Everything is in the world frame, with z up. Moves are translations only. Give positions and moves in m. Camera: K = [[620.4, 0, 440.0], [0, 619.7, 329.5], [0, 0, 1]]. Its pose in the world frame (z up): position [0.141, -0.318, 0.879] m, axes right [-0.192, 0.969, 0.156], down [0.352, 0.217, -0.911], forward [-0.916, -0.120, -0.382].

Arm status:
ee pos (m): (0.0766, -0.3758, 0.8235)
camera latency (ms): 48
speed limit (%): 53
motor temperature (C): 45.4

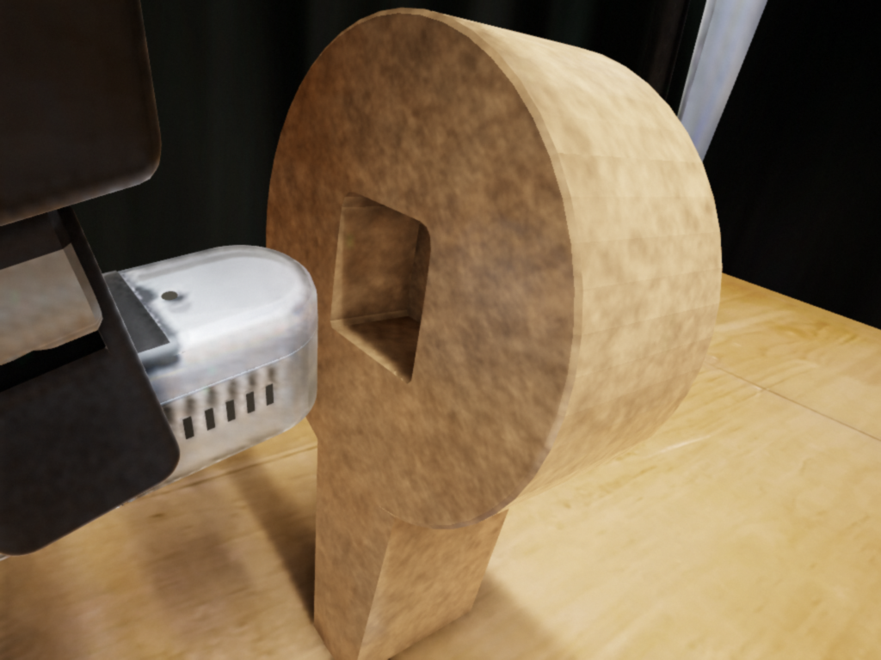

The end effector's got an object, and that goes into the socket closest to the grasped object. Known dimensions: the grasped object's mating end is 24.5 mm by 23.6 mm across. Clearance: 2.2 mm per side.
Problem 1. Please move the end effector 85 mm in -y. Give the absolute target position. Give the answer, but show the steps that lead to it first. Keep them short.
Now at (0.0766, -0.3758, 0.8235)
Move by (0.0000, -0.0850, 0.0000)
x: 0.0766 + 0.0000 = 0.0766
y: -0.3758 - 0.0850 = -0.4608
z: 0.8235 + 0.0000 = 0.8235
Final answer: (0.0766, -0.4608, 0.8235)
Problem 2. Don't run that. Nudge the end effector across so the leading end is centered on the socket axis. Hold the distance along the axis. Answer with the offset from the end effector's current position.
(-0.0001, -0.0002, 0.0053)
